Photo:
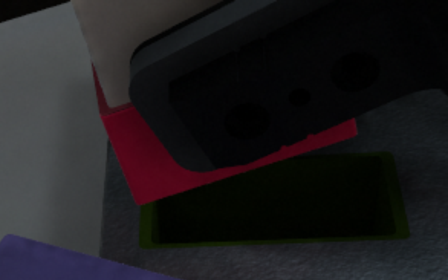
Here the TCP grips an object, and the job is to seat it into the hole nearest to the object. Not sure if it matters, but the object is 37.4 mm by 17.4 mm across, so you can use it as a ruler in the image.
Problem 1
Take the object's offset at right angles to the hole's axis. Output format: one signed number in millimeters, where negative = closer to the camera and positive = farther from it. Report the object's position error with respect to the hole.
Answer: -1

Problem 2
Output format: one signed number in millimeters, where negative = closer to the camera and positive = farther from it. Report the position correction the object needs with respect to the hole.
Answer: 1

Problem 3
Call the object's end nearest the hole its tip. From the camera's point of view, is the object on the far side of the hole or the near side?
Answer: The near side

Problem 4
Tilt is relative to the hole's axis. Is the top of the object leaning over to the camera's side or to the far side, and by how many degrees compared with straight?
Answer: To the camera's side, 2 degrees.

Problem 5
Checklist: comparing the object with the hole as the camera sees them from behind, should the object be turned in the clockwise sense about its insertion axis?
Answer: Yes

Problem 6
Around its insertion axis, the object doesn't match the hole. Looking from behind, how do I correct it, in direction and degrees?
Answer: Clockwise by 8°

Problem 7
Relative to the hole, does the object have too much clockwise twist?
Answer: No.

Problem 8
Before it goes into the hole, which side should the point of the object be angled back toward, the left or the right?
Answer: It should be angled back toward the left.

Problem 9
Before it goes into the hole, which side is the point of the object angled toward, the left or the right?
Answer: It's angled toward the right.

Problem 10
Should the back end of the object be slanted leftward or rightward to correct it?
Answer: It should be slanted rightward.

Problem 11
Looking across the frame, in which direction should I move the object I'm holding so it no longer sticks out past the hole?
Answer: To the right.
